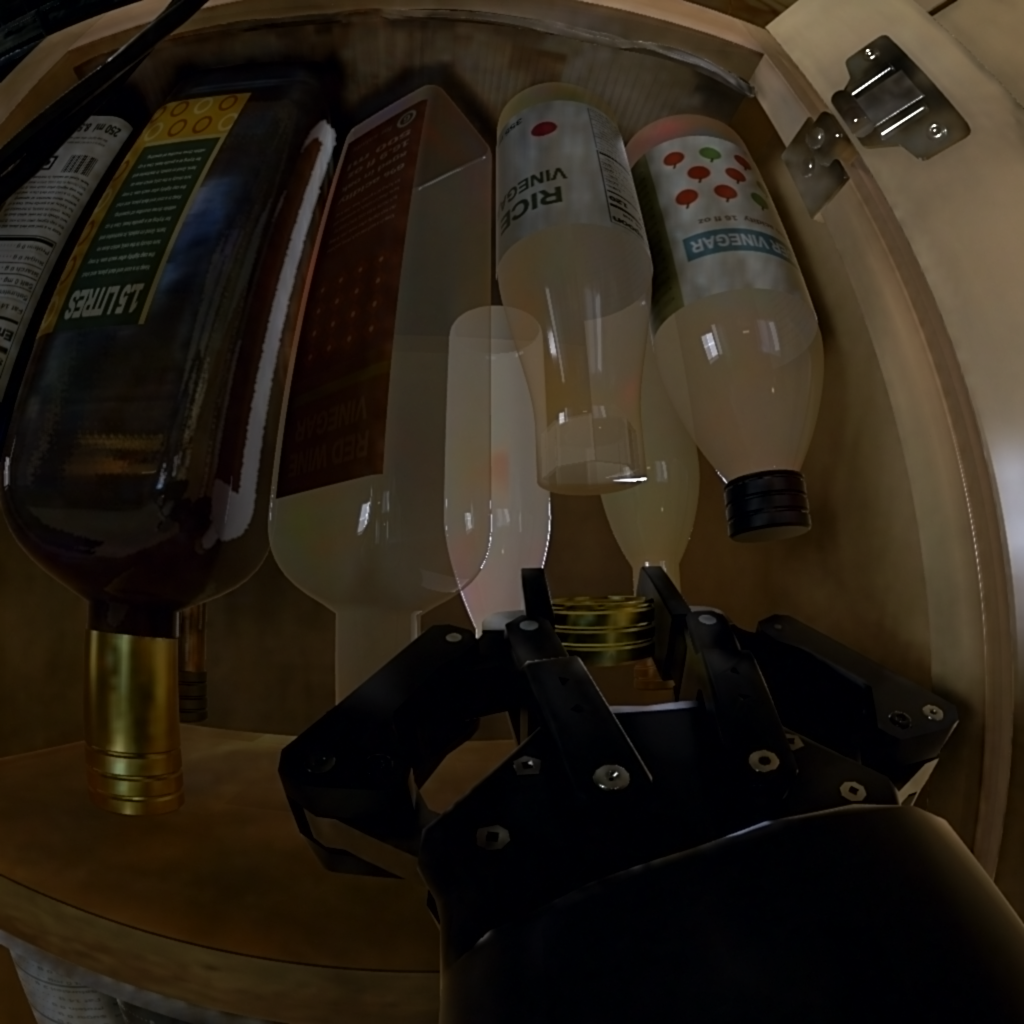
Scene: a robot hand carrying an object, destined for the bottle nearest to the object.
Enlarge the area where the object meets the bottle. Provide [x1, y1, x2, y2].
[450, 380, 760, 690]
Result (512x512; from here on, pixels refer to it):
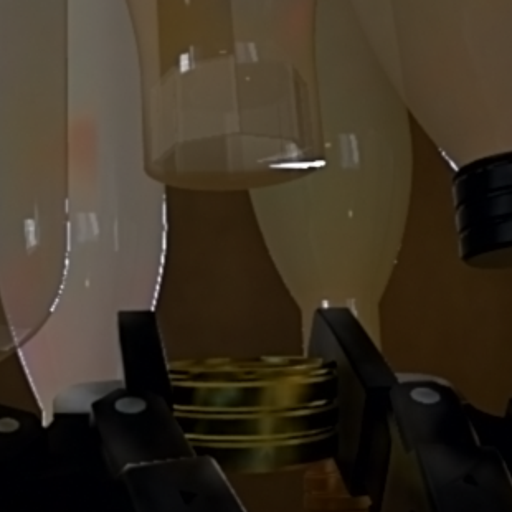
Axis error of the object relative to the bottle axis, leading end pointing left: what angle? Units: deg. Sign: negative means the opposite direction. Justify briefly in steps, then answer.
Leading end at x=245, y=363
10 mm back along its center line: x=246, y=416
If it were straight, that would be at x=247, y=416
The difference has a component of 1.1 px left
At about 5.4 px/mm, that's 1.1 / 5.4 = 0.2 mm
Its rear end leans asin(0.2 / 10) = 1° that way, so its leading end points right
Answer: -1
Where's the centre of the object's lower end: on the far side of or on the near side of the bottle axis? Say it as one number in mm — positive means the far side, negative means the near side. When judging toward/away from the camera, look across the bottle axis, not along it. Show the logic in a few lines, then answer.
Leading end at x=245, y=363, bottle at x=234, y=165
Gap along the axis ≈ 33.6 mm
Pushed straight on, it lands at x=236, y=188
Its miss has a component of 22.8 px to the far side
Scale that way ≈ 1.54 px/mm
Offset = 22.8 / 1.54 = 14.8 mm
Answer: 14.8
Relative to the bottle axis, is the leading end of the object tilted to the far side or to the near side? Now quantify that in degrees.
near side, 8°
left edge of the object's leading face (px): x=153, y=365
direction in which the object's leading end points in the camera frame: [-0.02, -0.99, 0.11]
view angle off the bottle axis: 73°
